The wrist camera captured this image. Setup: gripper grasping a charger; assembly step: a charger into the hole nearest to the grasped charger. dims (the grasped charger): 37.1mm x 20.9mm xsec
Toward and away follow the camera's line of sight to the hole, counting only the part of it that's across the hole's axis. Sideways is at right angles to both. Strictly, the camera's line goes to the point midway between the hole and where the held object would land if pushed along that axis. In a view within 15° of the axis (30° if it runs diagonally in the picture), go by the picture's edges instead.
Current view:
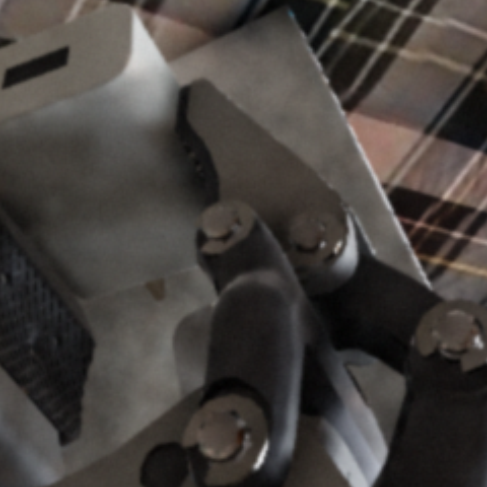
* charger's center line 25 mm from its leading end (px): [135, 207]
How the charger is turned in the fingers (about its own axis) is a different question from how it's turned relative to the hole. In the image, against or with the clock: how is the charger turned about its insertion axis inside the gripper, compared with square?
with the clock
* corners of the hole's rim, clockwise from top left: [168, 323], [340, 245], [381, 343], [186, 427]
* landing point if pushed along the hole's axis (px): [196, 291]
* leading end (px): [190, 283]
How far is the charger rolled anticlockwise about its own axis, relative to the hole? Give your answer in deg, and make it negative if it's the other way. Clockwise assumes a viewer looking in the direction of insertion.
-9
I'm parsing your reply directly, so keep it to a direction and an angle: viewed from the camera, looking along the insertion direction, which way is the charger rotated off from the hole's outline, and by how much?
clockwise 9°
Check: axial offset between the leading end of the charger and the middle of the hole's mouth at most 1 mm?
no
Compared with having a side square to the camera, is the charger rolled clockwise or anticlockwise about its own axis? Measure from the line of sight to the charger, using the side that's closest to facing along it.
clockwise
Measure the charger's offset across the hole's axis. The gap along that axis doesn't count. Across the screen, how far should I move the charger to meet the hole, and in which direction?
6.4 mm to the right
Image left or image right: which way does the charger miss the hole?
Image left
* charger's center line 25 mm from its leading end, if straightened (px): [134, 209]
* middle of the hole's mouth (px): [267, 332]
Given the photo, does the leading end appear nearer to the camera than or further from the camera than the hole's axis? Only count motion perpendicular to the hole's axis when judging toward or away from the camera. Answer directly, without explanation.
further
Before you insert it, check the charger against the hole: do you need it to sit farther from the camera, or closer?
Closer
